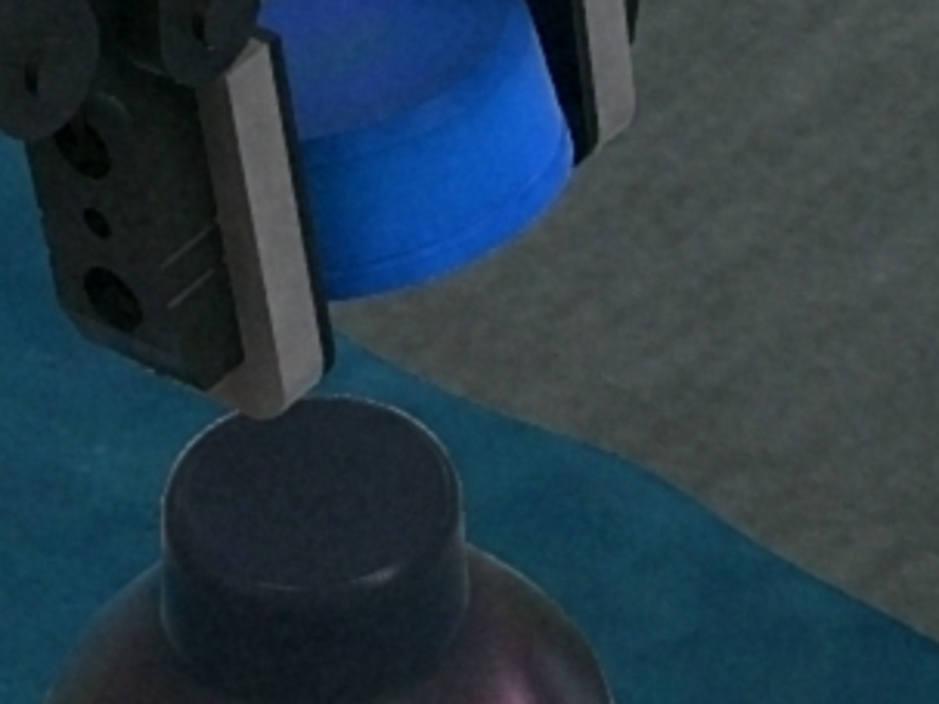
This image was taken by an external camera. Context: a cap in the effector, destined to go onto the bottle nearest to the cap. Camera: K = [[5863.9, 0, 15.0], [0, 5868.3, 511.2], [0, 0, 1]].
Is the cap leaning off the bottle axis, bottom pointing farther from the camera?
No
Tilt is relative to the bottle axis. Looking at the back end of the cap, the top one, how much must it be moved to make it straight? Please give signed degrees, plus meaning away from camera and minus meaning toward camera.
-12.3°
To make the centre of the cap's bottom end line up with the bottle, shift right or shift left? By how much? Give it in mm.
Left, 7.2 mm
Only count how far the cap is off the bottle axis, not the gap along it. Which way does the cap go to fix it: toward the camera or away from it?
Away from the camera, 3.8 mm.
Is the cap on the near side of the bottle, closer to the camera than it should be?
Yes
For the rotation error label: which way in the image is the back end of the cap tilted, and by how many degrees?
Left, 12.4°
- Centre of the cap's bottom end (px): x=378, y=196
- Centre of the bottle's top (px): x=311, y=487
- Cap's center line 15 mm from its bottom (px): x=334, y=46
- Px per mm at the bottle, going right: 11.0
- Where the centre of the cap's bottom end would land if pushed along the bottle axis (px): x=391, y=512
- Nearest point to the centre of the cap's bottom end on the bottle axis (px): x=294, y=171
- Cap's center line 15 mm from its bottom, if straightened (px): x=373, y=62
